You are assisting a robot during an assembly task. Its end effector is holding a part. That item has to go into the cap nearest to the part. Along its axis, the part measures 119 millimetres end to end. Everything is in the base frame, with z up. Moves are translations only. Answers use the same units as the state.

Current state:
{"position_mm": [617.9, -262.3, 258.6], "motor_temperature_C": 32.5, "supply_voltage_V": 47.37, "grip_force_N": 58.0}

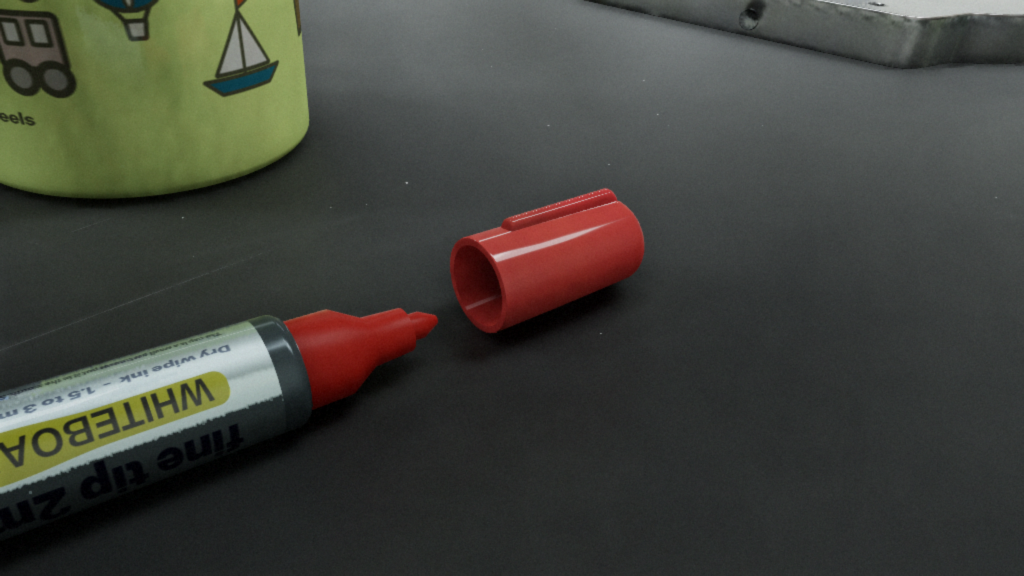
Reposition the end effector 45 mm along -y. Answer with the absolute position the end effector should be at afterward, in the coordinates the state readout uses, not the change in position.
[617.9, -307.3, 258.6]
